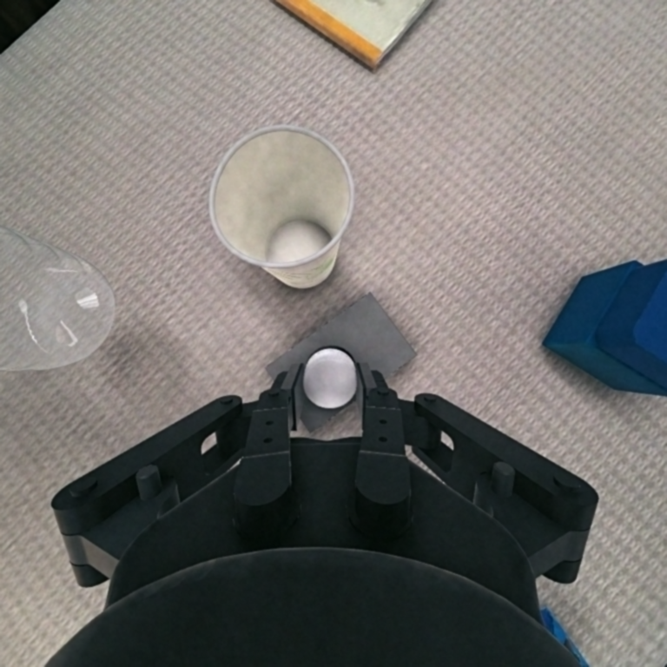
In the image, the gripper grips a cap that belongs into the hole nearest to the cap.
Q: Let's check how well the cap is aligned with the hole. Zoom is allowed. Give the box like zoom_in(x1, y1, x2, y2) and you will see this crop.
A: zoom_in(280, 320, 380, 420)
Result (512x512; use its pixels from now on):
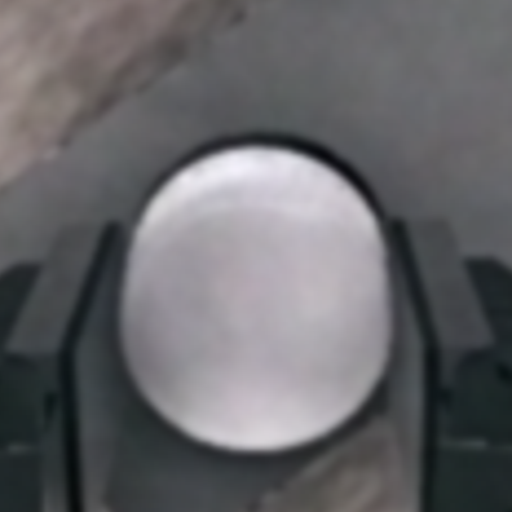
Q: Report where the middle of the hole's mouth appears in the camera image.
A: [261, 263]
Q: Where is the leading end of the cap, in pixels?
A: [258, 270]
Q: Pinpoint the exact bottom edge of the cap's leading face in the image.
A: [258, 389]
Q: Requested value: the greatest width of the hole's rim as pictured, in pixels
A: 268 px
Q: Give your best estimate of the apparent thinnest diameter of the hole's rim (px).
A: 263 px
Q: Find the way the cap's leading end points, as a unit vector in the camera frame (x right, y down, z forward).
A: [0.01, -0.21, 0.98]
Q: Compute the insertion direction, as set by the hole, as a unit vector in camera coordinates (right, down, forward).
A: [0.01, 0.08, 1.00]
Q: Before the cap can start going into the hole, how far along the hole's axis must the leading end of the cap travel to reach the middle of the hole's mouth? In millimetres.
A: Hard to tell when looking along the axis: probably 0 to 16 mm. A side view would help.
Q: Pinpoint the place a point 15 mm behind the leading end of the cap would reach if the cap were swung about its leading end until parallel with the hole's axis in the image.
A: [255, 279]
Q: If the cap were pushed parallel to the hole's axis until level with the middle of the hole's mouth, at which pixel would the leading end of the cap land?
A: [259, 266]
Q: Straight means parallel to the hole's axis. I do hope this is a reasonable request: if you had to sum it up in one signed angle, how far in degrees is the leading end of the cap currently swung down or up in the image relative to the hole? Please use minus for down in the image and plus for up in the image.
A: +17.0°
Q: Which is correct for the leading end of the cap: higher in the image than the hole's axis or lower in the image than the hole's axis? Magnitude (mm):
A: Lower, 0.4 mm
